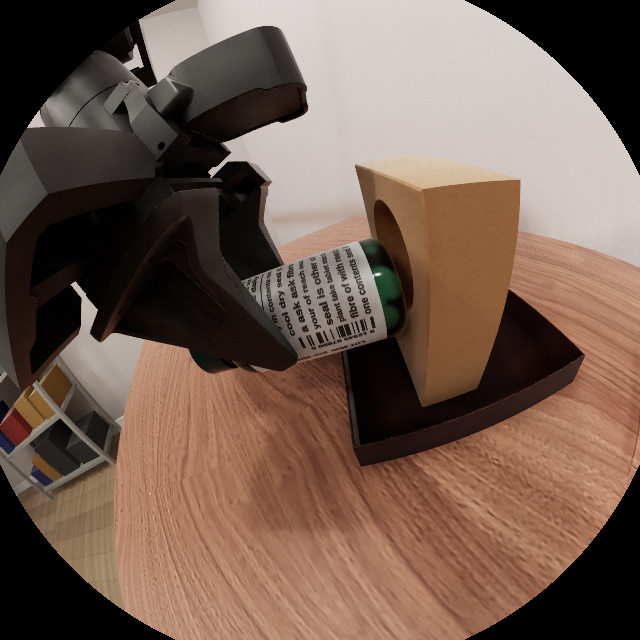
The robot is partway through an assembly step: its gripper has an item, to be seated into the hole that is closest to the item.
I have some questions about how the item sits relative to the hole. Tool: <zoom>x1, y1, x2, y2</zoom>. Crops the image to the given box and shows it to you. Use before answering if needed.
<zoom>220, 110, 480, 370</zoom>
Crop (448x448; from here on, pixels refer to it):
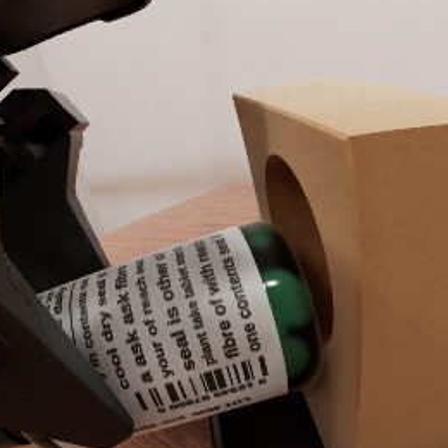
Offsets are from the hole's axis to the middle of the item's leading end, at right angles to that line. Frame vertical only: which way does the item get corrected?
Toward the top
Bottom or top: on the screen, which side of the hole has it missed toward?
bottom
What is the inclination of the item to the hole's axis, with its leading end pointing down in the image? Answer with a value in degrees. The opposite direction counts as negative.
-2
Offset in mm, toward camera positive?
-12.3 mm
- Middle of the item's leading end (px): (296, 299)
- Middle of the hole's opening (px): (296, 250)
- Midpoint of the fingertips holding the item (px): (125, 380)
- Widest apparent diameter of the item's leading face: 160 px
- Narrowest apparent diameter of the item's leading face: 29 px
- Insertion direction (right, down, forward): [0.96, -0.26, -0.13]
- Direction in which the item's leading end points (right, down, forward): [0.95, -0.28, -0.15]
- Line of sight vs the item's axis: 80 degrees
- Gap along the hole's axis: 0.08 cm
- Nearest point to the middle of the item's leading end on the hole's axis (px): (293, 251)
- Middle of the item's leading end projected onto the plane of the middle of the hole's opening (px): (299, 298)
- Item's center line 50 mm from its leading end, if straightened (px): (129, 345)
